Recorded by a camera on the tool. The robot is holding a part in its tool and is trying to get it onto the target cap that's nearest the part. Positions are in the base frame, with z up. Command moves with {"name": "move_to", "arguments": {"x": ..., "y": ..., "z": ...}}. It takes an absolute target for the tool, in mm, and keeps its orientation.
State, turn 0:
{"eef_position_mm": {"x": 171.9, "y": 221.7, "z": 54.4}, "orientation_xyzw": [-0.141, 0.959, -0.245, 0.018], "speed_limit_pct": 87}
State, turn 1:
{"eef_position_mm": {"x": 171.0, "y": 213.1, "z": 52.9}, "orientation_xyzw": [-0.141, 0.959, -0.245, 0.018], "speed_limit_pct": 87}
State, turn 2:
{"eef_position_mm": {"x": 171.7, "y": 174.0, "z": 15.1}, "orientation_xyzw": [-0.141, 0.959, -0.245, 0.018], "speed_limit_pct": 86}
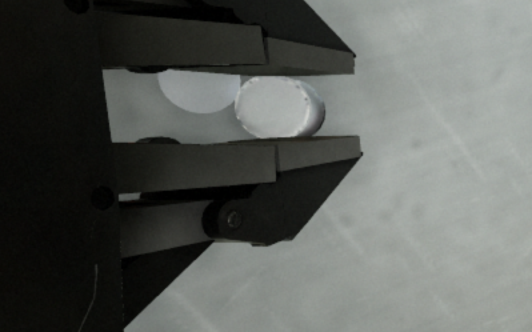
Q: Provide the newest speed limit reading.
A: 86%
